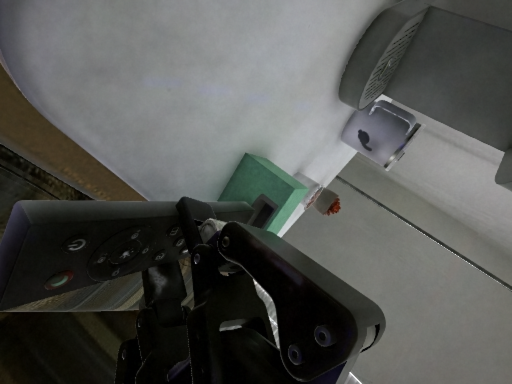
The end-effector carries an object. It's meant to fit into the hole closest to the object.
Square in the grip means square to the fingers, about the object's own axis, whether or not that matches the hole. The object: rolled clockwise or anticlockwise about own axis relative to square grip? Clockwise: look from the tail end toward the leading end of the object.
Anticlockwise

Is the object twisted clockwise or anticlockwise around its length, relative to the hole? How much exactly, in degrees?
1° anticlockwise

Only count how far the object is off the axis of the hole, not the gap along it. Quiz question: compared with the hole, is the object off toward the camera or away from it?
Away from it

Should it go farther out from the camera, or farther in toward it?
Farther in toward the camera, 14.7 mm.

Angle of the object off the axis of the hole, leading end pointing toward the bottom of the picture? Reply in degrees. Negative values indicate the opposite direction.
+3

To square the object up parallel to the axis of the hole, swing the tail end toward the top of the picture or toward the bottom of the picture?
Down
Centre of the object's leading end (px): (239, 221)
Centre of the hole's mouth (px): (254, 221)
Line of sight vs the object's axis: 32°
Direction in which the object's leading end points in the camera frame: [0.46, 0.04, 0.89]
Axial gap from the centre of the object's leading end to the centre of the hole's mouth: 2.0 mm
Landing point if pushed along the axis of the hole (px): (240, 221)
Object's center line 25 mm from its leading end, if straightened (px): (223, 225)
